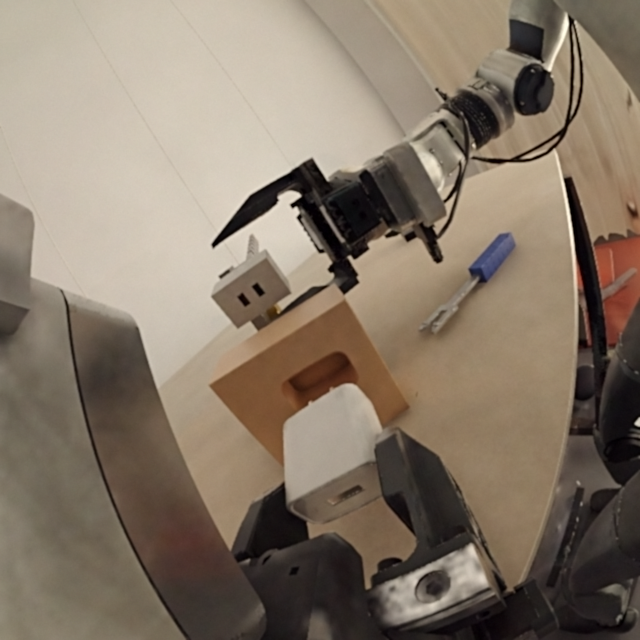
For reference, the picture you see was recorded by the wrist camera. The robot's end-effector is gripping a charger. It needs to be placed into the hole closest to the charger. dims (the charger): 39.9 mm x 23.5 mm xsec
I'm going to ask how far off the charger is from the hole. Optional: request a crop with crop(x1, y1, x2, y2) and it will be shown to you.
crop(160, 290, 450, 580)
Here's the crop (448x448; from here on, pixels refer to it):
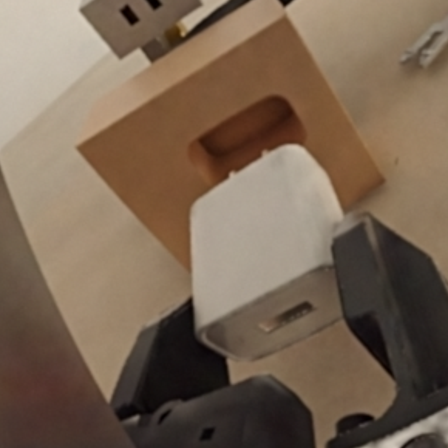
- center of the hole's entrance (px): [247, 144]

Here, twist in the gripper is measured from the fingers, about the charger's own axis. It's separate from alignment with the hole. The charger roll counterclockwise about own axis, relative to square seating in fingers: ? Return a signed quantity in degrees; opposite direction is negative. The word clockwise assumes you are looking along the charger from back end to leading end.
4.0
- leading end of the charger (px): [252, 164]

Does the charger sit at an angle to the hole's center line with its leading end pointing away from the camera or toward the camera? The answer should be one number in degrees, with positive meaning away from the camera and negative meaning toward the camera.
-5.7

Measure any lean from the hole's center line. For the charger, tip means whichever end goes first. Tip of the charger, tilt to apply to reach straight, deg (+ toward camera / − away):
-5.7°
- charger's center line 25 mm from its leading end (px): [263, 217]

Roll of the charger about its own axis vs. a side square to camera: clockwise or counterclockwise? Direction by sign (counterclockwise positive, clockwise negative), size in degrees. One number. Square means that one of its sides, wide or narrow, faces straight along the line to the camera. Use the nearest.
27.3

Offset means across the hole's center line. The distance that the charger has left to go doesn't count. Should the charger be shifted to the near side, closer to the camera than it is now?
No

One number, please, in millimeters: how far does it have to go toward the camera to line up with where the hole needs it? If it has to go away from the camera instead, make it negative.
-5.1 mm
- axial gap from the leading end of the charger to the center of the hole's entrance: 23.0 mm
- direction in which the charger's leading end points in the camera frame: [-0.11, -0.39, 0.91]
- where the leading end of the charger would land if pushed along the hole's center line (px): [245, 132]
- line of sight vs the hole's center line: 29.3 degrees

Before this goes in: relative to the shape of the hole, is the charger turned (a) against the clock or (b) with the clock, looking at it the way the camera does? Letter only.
a

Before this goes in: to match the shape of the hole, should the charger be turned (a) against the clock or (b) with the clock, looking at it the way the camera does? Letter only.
b
